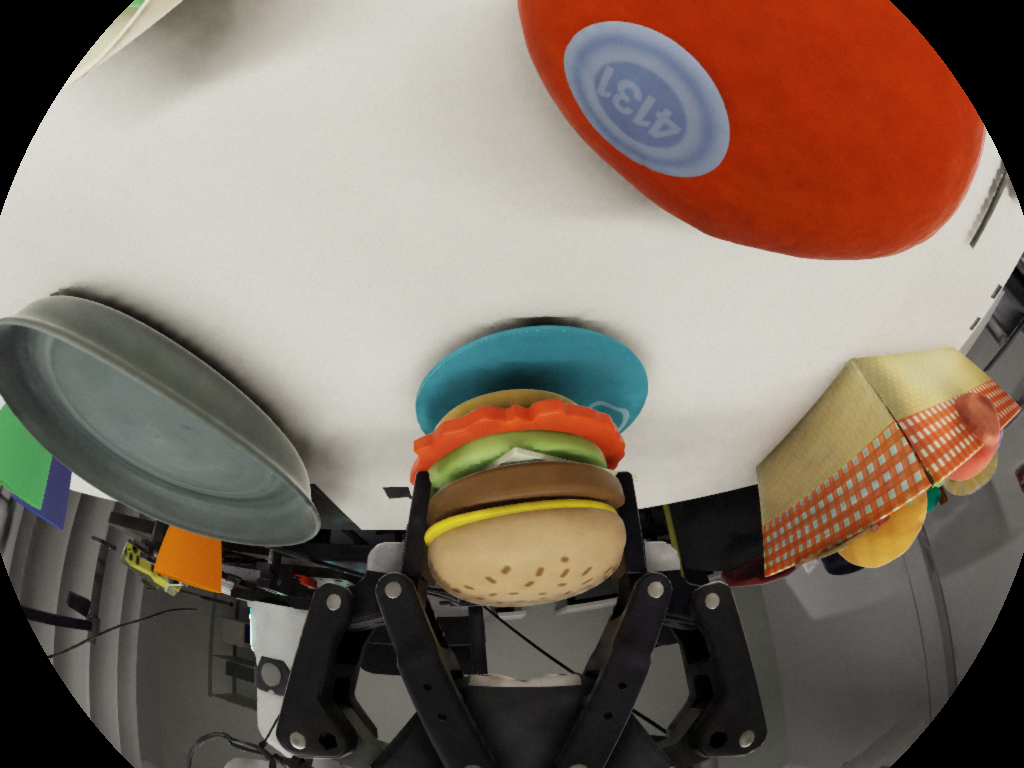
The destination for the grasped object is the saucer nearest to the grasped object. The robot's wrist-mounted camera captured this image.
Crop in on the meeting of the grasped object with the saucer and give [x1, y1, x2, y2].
[300, 180, 820, 700]
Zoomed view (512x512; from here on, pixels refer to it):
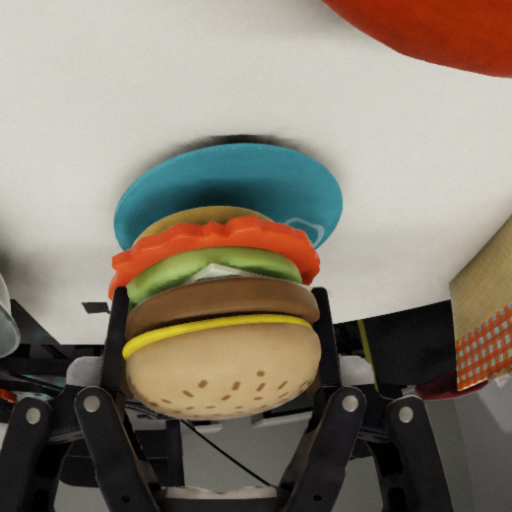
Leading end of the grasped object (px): (207, 250)
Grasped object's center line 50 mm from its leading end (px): (223, 371)
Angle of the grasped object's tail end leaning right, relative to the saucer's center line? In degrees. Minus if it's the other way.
1
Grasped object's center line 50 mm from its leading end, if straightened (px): (220, 373)
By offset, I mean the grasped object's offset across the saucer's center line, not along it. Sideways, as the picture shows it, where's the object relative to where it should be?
Too far left
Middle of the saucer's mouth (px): (233, 230)
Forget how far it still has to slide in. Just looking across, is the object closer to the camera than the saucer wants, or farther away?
closer
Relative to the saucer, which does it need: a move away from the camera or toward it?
away
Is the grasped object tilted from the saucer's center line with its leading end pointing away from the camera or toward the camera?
Away
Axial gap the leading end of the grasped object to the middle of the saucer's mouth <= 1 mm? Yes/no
No
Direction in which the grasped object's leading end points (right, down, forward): [-0.11, -0.75, 0.65]
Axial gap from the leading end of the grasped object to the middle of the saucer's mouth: 10.2 mm
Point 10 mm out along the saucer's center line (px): (236, 250)
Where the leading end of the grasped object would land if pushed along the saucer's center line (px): (205, 229)
